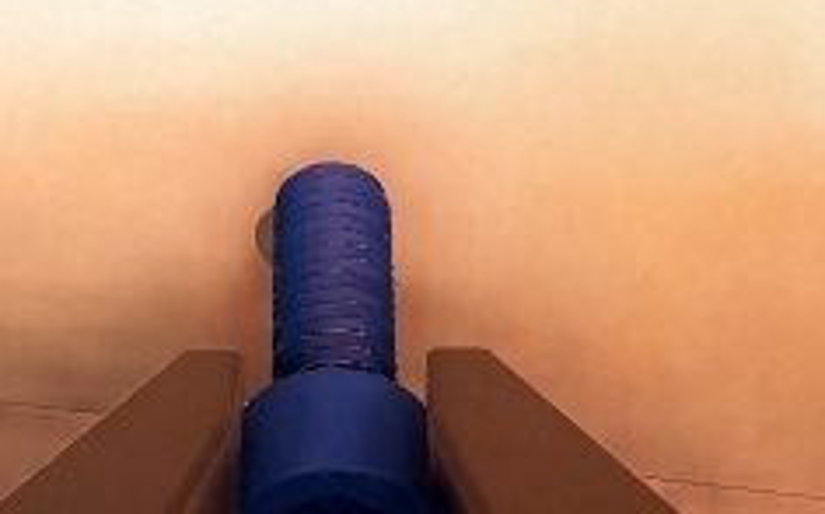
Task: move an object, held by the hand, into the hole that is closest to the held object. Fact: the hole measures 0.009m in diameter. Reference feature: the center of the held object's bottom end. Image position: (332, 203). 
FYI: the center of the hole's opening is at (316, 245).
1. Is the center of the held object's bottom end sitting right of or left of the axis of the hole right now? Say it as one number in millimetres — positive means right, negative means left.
0.4
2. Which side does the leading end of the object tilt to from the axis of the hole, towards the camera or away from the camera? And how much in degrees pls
1° away
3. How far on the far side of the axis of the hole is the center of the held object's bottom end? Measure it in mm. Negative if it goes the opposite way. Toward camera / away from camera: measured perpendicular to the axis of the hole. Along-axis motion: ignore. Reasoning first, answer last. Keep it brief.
Leading end at (332, 203), hole at (316, 245)
Gap along the axis ≈ 2.7 mm
Pushed straight in, it lands at (338, 177)
Its miss has a component of 70.4 px towards the camera
Scale that way ≈ 9.79 px/mm
Offset = 70.4 / 9.79 = 7.2 mm
=> -7.2
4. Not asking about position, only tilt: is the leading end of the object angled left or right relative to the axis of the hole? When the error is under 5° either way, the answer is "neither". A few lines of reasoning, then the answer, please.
Leading end at (332, 203)
20 mm back along its center line: (334, 425)
If it were straight, that would be at (282, 419)
The difference has a component of 52.3 px right
At about 15.79 px/mm, that's 52.3 / 15.79 = 3.3 mm
Its rear end leans asin(3.3 / 20) = 9° that way, so its leading end points left
=> Left
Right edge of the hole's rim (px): (377, 259)
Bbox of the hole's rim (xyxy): [256, 200, 376, 288]
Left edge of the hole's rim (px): (256, 231)
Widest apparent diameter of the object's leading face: 118 px
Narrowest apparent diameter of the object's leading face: 83 px
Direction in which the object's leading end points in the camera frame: [0.07, -0.71, 0.70]
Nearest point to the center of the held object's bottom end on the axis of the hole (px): (310, 271)
